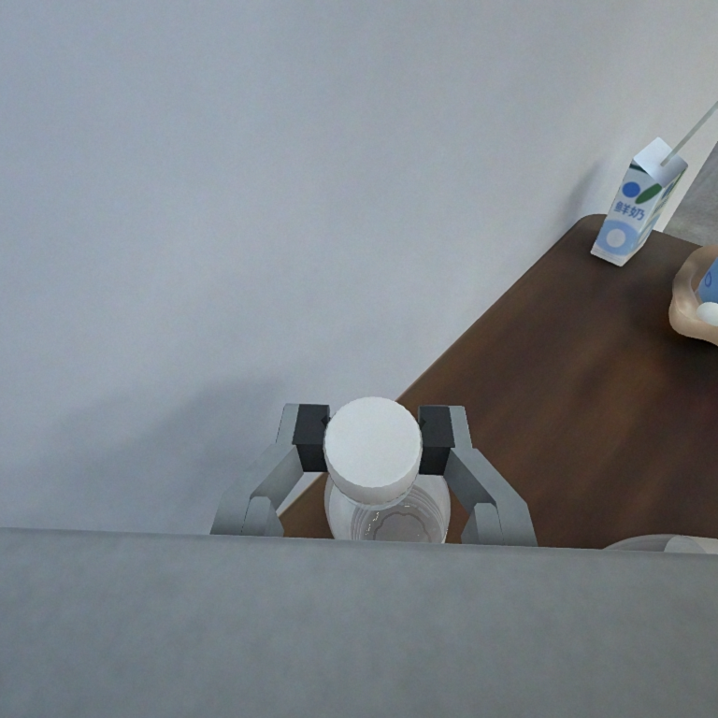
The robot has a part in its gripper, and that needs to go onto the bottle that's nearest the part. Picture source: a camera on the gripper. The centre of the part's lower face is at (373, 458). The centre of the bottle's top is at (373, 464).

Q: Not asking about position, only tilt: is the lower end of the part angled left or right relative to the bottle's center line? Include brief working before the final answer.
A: Lower end at (373, 458)
10 mm back along its center line: (372, 448)
If it were straight, that would be at (369, 448)
The difference has a component of 3.0 px right
At about 3.12 px/mm, that's 3.0 / 3.12 = 1.0 mm
Its top leans asin(1.0 / 10) = 6° that way, so its lower end points left
Answer: left

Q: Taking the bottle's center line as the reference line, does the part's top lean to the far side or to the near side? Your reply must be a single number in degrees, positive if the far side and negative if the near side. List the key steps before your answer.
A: Lower end at (373, 458)
10 mm back along its center line: (372, 448)
If it were straight, that would be at (369, 448)
The difference has a component of 1.2 px to the near side
At about 2.97 px/mm, that's 1.2 / 2.97 = 0.4 mm
Its top leans asin(0.4 / 10) = 2° that way, so its lower end points to the far side
Answer: -2

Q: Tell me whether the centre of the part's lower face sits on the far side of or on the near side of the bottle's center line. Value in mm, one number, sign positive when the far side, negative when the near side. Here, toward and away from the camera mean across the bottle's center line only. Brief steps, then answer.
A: Lower end at (373, 458), bottle at (373, 464)
Gap along the axis ≈ 18.3 mm
Pushed straight on, it lands at (378, 475)
Its miss has a component of 11.6 px to the near side
Scale that way ≈ 2.56 px/mm
Offset = 11.6 / 2.56 = 4.5 mm
Answer: -4.5

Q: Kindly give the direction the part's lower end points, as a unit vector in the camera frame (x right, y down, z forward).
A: [0.05, 0.56, 0.83]
